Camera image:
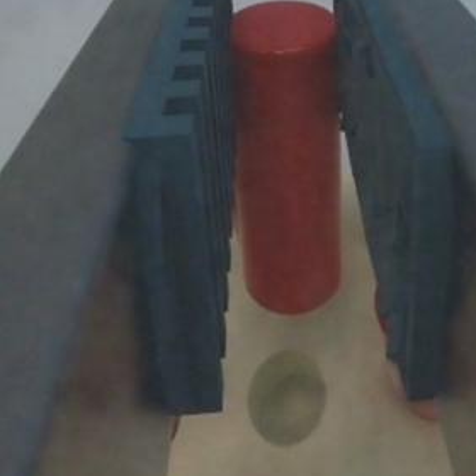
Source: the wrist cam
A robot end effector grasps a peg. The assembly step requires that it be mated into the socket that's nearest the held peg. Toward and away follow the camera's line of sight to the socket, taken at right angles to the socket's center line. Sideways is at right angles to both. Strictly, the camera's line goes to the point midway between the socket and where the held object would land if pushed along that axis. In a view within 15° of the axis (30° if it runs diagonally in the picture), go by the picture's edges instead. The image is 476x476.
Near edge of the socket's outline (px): (304, 437)

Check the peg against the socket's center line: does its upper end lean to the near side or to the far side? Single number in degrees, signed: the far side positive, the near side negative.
11.3

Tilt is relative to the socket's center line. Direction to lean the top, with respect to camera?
Toward the camera.
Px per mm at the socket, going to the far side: 6.3
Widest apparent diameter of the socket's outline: 95 px
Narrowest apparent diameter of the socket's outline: 76 px
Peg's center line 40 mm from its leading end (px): (280, 24)
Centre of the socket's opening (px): (285, 394)

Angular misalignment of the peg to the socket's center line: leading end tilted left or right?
Left
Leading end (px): (293, 272)

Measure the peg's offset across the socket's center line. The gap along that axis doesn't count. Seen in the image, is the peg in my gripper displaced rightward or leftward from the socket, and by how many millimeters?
Rightward, 9.2 mm

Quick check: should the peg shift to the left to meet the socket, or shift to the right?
It should shift to the left.
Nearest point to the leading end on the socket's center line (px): (234, 306)

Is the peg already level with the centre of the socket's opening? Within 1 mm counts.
No
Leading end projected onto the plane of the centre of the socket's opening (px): (331, 366)
